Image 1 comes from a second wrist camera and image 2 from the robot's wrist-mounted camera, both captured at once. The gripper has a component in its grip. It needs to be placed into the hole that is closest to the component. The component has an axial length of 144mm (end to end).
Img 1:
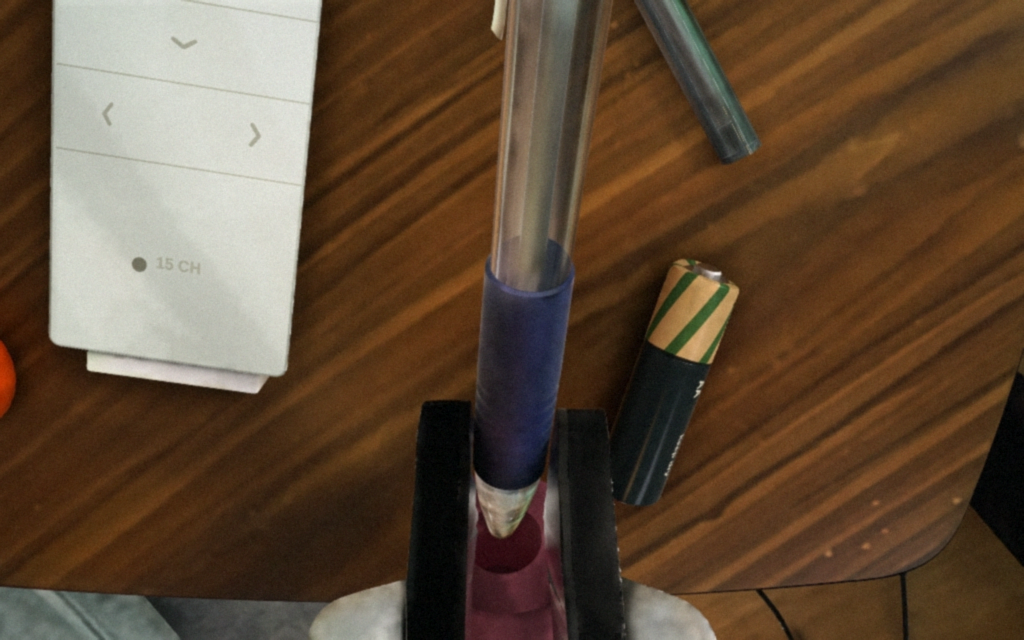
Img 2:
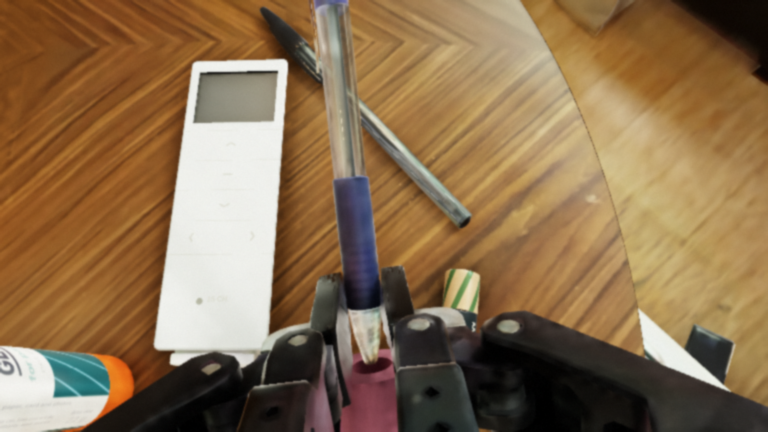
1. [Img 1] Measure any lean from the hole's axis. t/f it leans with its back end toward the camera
true

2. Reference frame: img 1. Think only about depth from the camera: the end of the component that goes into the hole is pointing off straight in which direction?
Away from the camera

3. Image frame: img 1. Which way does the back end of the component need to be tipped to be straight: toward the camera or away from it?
The back end needs to be tipped away from the camera.

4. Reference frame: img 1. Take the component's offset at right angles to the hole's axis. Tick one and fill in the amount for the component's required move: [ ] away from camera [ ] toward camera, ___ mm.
Toward camera, 1.6 mm

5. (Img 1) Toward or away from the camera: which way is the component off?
Away from the camera

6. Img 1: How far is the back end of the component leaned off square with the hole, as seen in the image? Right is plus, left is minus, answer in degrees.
2°

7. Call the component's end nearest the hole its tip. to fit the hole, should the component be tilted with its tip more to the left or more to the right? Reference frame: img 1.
right

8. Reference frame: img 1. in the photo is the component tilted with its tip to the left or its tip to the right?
left
